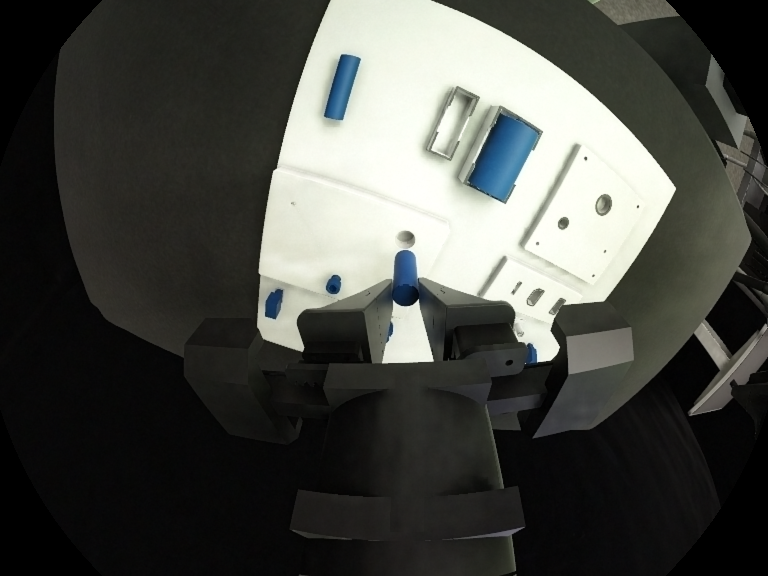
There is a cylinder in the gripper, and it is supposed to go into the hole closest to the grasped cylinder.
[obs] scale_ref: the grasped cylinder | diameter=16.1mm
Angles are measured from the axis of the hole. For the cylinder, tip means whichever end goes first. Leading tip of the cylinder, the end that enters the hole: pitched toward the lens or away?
Away

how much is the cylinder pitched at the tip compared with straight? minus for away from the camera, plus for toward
-4°

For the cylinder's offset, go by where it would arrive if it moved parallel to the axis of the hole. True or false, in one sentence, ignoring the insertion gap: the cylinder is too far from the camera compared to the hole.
True, it is too far from the camera.

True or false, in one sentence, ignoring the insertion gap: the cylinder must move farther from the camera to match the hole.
False, it must not move farther from the camera.

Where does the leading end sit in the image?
(405, 259)

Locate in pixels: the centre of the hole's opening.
(405, 240)

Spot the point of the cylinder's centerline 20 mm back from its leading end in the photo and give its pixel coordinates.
(405, 272)

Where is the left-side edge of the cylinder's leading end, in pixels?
(394, 259)

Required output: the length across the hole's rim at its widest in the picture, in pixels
21

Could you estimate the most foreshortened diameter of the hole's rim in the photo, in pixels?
18

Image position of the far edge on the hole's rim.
(405, 249)

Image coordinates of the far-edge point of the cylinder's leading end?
(405, 268)

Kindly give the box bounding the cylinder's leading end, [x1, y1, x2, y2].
[394, 249, 416, 268]

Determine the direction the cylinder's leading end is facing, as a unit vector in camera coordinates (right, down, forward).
[0.06, -0.53, 0.85]

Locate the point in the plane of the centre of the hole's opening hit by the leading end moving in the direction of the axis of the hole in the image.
(404, 244)
